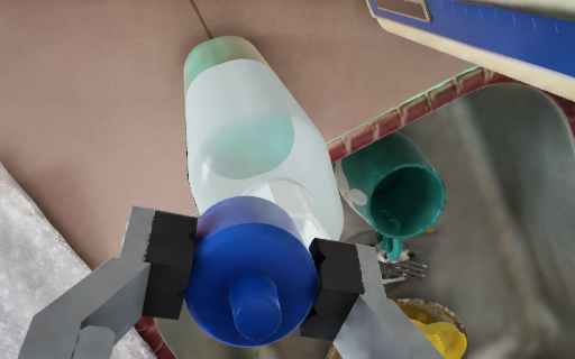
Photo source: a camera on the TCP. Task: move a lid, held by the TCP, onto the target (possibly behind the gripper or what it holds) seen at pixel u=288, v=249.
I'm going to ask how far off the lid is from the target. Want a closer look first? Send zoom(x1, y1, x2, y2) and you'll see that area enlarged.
zoom(80, 69, 370, 359)
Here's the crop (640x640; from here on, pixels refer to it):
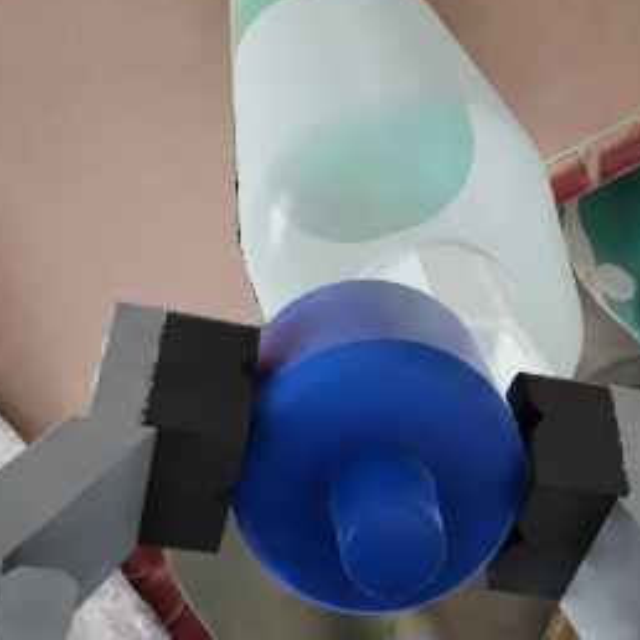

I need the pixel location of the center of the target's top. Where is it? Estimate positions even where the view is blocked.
[460, 398]

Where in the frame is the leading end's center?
[363, 397]

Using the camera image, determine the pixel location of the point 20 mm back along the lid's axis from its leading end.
[377, 468]

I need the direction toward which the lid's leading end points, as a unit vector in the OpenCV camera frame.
[-0.14, -0.23, 0.96]

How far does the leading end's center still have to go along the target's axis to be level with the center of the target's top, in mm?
5.5 mm

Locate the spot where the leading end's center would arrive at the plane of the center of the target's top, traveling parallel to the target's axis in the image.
[358, 375]

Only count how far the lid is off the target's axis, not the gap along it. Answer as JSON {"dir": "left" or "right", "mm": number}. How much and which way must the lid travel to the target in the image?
{"dir": "right", "mm": 11.0}

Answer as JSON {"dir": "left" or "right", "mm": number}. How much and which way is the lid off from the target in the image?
{"dir": "left", "mm": 11.0}

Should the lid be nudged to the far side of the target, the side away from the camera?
Yes

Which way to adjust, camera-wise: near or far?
Far.

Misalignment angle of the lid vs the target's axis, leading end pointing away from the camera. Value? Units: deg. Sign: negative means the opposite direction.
9

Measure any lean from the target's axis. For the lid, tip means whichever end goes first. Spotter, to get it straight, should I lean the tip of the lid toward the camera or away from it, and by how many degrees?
Toward the camera, 9°
